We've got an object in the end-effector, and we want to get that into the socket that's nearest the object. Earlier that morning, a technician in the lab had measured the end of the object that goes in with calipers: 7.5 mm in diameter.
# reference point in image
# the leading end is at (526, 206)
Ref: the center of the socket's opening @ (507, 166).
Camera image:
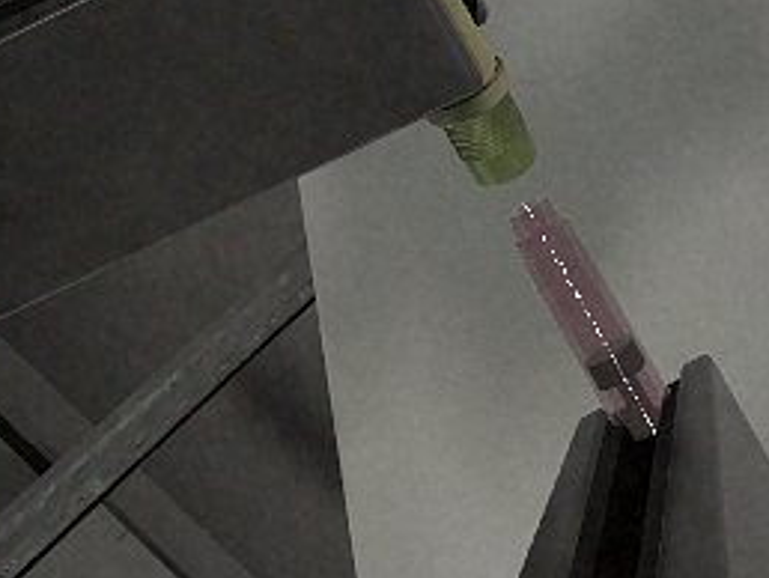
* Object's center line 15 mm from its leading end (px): (588, 315)
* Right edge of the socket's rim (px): (533, 151)
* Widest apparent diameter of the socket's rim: 59 px
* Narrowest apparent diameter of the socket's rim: 27 px
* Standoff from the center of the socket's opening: 3.1 mm
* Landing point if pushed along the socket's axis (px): (515, 185)
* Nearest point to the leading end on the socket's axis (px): (518, 186)
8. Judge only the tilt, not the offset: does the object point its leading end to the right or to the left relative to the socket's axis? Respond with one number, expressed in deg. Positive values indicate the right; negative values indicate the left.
-0.5
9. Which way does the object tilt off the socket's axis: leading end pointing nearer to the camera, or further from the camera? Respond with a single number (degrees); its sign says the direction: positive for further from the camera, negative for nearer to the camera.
20.1
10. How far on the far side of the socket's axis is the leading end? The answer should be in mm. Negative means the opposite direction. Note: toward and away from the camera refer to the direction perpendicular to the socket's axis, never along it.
-5.4
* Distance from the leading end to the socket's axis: 5.4 mm
